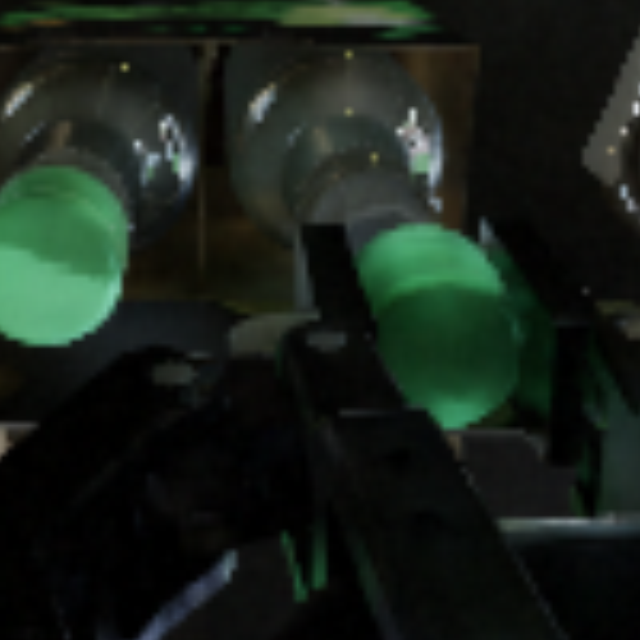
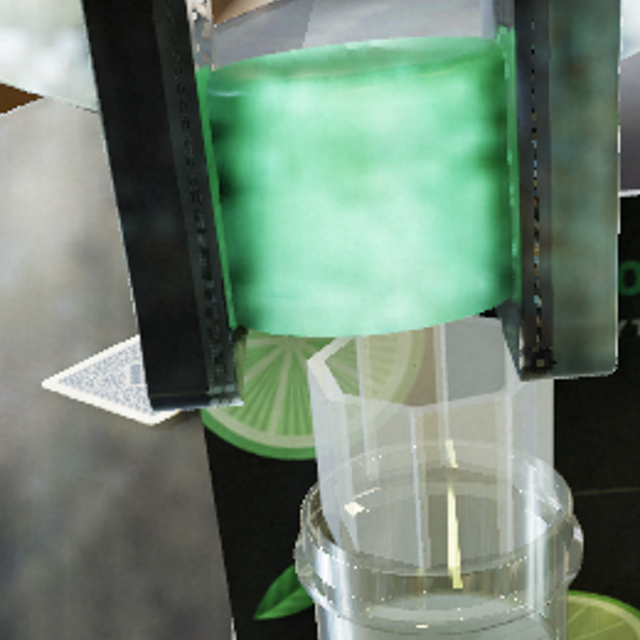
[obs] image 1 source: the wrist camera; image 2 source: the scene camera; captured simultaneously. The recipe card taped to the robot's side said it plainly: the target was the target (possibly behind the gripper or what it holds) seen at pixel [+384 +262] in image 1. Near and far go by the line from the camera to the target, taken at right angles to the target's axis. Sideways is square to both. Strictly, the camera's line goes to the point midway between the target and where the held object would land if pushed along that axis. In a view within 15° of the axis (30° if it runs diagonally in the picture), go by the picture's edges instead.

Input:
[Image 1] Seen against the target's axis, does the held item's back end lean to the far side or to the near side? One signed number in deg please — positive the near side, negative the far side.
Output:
-6.7
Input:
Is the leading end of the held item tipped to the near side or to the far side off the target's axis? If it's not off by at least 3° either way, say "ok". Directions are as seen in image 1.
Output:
near side
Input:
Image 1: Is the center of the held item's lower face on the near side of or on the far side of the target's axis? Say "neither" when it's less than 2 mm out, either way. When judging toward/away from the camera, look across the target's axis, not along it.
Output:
far side
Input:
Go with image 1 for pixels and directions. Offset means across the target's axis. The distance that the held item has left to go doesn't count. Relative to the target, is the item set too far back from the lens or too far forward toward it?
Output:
Too far back from the lens, 5 mm.
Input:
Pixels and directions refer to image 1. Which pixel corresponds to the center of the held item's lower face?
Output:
x=415, y=296
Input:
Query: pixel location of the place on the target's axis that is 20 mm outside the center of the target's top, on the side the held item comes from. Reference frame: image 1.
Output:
x=407, y=312
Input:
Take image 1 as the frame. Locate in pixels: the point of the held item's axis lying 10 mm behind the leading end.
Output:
x=428, y=329
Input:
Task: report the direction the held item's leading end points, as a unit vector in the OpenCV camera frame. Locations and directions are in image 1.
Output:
[-0.04, -0.36, 0.93]
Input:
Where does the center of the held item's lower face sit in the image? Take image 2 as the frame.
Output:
x=373, y=293
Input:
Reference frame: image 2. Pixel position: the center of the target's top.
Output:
x=427, y=359
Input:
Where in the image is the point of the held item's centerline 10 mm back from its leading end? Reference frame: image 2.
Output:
x=361, y=170
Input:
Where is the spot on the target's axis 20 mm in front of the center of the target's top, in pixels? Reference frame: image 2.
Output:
x=415, y=113
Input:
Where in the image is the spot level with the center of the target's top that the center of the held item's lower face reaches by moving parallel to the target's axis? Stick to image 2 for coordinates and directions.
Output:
x=376, y=343
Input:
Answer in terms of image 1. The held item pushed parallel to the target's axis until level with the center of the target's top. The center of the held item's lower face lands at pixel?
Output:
x=409, y=285
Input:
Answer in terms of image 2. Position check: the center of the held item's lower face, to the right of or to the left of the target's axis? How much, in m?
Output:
0.004 m left
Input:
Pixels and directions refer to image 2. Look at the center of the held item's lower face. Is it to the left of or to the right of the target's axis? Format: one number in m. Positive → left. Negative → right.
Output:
0.004
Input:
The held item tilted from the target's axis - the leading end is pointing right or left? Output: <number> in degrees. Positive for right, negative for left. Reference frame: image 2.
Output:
1.1
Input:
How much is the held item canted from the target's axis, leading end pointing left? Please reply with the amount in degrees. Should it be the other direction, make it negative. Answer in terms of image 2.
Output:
-1.1
